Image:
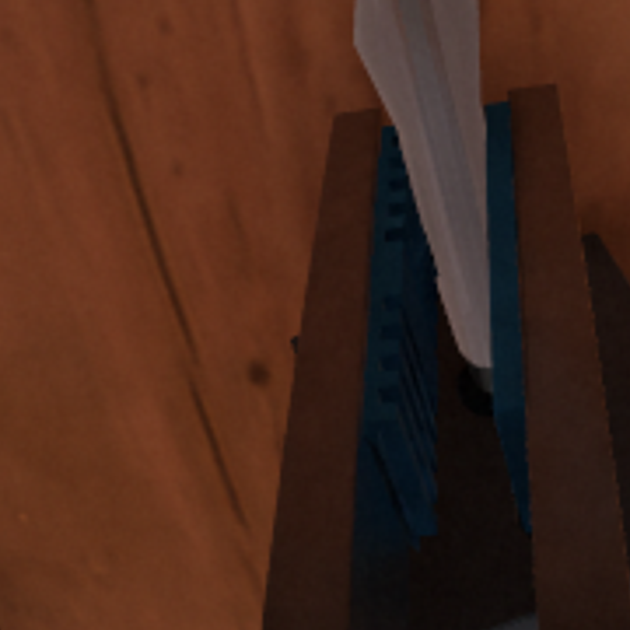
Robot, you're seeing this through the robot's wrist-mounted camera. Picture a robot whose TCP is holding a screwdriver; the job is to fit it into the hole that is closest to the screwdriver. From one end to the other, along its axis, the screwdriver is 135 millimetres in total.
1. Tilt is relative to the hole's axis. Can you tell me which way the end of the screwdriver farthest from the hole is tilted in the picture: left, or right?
Left

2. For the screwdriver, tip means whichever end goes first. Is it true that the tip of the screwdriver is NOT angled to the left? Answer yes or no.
yes

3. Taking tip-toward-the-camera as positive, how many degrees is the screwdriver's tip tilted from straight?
-6 degrees
